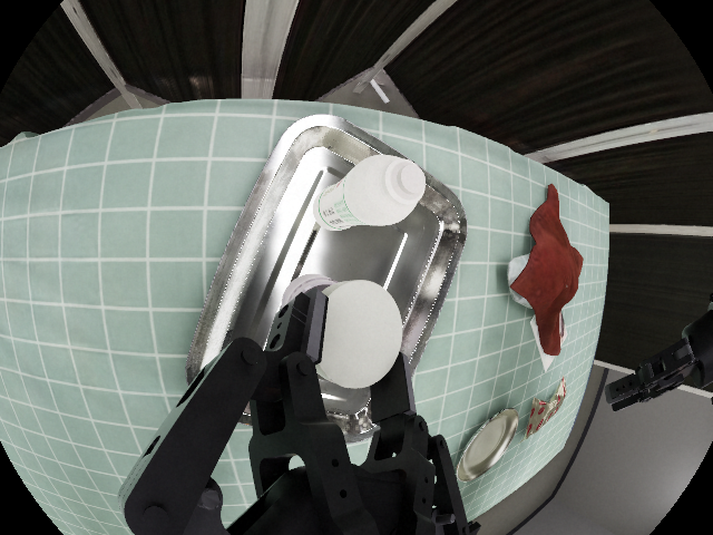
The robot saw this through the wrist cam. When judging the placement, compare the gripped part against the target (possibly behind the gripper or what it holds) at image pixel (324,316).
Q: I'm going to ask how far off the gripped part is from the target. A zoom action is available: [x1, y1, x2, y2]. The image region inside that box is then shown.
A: [230, 210, 420, 400]
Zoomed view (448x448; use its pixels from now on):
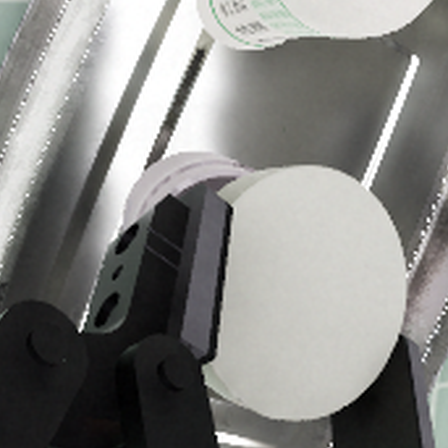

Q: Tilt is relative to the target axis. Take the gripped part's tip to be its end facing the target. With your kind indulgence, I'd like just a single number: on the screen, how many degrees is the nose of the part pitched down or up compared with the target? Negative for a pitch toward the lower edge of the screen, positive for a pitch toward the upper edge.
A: -10°

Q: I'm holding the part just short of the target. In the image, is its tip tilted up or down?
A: Down

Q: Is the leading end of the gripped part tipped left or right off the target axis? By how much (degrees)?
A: left, 14 degrees

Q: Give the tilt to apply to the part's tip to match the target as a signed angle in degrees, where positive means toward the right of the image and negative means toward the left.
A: +14°

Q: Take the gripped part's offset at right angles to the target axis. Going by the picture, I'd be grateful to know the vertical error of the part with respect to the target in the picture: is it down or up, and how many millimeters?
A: Up, 1.1 mm

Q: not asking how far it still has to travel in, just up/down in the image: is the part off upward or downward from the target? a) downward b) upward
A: b

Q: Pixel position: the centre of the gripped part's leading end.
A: [283, 290]

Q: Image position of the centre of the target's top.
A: [224, 251]

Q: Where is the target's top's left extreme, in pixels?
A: [141, 258]

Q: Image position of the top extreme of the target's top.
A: [222, 168]

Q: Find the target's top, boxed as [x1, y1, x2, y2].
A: [141, 168, 302, 329]

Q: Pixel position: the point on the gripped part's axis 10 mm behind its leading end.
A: [310, 294]

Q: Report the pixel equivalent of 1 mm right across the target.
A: 3.6

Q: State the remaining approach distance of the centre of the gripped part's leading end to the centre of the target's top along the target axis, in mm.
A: 38.8 mm

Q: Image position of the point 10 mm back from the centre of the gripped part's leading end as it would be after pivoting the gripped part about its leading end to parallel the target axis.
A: [300, 305]

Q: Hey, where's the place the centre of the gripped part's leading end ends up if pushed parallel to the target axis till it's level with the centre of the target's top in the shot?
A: [233, 247]

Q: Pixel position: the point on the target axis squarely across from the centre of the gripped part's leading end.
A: [272, 296]
